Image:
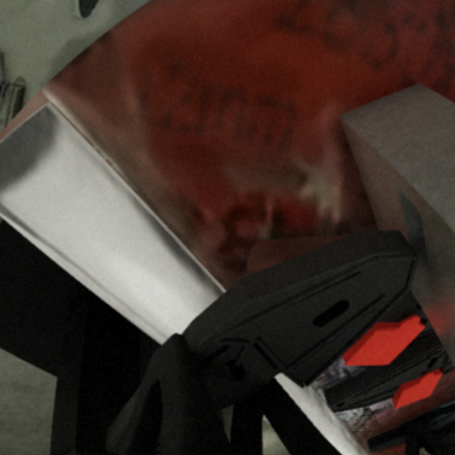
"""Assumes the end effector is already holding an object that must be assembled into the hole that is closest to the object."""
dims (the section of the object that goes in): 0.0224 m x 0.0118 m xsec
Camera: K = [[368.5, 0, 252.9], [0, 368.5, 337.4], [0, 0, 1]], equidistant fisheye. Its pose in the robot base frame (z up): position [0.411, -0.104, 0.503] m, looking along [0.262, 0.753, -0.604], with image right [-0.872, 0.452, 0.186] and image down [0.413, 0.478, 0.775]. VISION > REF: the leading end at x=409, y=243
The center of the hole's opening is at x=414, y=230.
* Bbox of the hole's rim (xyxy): [396, 185, 429, 271]
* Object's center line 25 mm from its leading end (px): x=338, y=295
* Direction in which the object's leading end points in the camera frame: [0.72, -0.54, -0.44]
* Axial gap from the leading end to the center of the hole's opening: 2.9 mm
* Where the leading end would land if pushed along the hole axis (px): x=418, y=239
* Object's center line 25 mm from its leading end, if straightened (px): x=328, y=282

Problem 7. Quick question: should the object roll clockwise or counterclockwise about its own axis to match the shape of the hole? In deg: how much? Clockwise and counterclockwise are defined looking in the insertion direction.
2° clockwise

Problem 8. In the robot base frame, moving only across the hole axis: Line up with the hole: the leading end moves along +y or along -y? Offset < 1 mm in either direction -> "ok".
-y

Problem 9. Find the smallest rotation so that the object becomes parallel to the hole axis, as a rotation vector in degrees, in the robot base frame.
[0, 1, -15]

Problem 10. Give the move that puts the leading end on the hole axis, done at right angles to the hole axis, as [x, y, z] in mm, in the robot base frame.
[0.0, -1.9, -2.1]

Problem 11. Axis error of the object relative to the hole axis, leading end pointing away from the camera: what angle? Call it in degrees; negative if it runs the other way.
-10

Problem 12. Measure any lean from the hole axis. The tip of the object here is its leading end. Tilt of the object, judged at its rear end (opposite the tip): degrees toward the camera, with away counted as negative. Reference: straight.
-10°

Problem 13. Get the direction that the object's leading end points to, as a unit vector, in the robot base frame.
[-0.97, -0.26, -0.02]

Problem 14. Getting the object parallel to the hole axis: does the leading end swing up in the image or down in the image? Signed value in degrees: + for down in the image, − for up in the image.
11

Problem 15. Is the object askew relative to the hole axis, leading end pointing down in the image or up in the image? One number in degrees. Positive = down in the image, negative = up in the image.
-11
